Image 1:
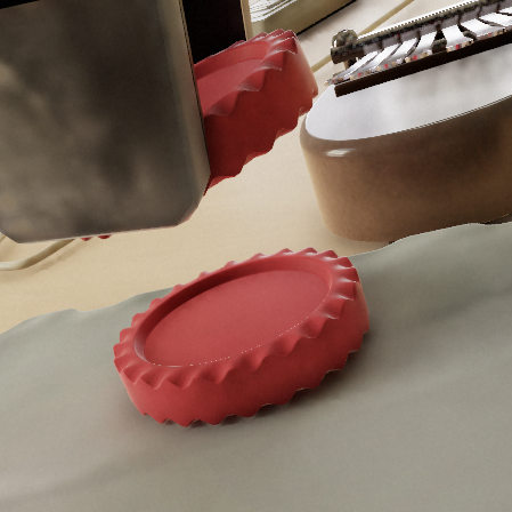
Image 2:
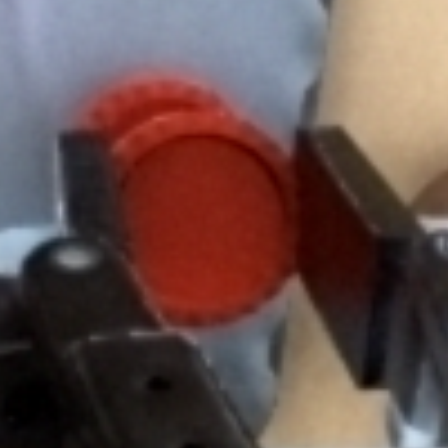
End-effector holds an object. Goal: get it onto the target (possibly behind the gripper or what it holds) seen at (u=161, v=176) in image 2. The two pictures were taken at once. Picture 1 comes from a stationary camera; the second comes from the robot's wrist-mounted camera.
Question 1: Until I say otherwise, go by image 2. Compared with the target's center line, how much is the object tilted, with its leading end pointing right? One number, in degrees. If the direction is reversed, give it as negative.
3

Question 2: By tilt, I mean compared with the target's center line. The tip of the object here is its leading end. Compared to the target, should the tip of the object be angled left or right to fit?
Left.

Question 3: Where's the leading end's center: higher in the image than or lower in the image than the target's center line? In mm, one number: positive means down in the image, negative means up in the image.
1.3

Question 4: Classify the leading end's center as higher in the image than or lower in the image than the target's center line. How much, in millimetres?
Lower, 1.3 mm

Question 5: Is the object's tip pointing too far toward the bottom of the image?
Yes
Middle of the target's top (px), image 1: [230, 307]
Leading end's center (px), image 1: [190, 159]
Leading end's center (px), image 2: [192, 215]
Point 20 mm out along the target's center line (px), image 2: [188, 210]
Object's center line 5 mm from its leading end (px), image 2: [198, 220]
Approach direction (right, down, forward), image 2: [-0.04, -0.23, 0.97]
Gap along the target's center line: 18.2 mm
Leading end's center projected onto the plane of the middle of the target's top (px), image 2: [168, 184]
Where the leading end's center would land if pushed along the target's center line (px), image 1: [242, 301]

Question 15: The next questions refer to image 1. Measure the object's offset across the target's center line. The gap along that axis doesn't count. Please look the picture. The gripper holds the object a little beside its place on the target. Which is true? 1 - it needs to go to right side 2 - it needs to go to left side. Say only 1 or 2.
2

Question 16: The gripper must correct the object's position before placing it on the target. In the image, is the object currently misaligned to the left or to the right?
To the right

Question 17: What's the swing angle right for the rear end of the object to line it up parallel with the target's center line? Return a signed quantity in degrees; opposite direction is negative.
9

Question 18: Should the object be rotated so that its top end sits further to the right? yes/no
yes
